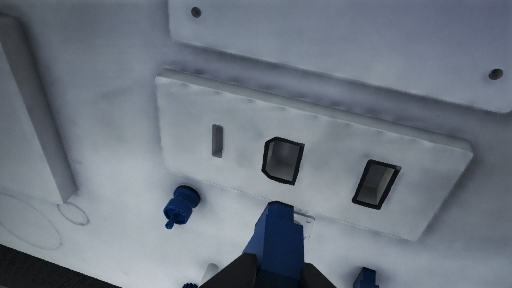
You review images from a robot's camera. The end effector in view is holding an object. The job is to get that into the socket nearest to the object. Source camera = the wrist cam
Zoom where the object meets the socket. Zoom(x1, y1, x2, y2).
zoom(170, 38, 420, 288)
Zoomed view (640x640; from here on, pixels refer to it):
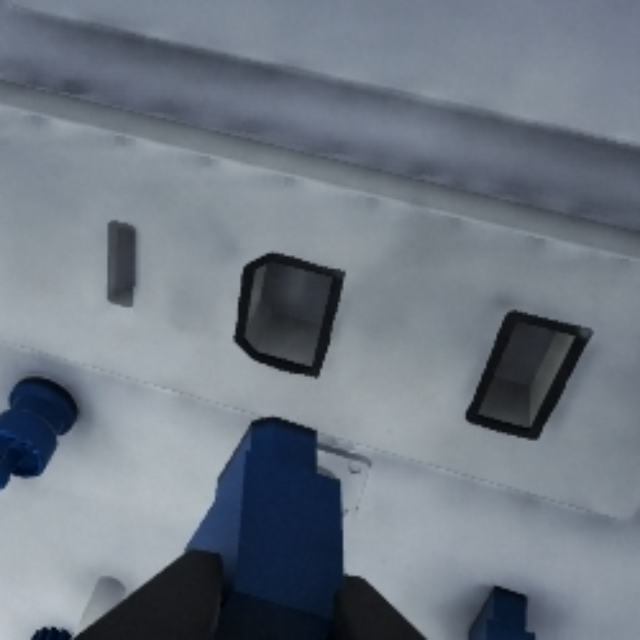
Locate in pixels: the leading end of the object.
[262, 460]
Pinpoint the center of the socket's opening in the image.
[284, 315]
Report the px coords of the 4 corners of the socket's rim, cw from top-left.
[256, 256], [333, 277], [311, 370], [241, 350]
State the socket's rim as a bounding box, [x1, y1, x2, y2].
[241, 256, 333, 370]
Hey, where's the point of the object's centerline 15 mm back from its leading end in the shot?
[256, 560]
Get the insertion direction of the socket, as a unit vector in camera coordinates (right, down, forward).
[0.28, -0.59, 0.76]
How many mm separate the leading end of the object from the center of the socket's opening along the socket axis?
29.1 mm
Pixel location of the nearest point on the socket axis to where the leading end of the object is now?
[234, 454]
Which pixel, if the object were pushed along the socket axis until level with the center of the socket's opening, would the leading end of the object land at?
[308, 319]
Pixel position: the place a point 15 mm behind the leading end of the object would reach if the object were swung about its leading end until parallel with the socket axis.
[231, 556]
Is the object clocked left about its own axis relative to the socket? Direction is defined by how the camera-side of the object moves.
No
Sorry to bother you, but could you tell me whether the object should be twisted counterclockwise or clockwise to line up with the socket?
Counterclockwise
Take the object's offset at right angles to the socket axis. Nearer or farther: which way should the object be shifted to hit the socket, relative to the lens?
Farther
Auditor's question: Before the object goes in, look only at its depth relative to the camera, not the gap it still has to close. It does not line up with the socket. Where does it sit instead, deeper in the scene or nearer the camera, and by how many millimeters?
Nearer the camera, 0.9 mm
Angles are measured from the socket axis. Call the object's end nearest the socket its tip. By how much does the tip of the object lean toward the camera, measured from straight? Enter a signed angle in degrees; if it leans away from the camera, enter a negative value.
-2.4°
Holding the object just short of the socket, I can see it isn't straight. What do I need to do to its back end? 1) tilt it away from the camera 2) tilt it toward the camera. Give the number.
1
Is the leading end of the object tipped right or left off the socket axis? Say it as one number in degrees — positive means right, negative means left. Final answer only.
-11.4
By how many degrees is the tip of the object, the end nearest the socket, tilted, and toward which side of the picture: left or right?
11.4° to the left
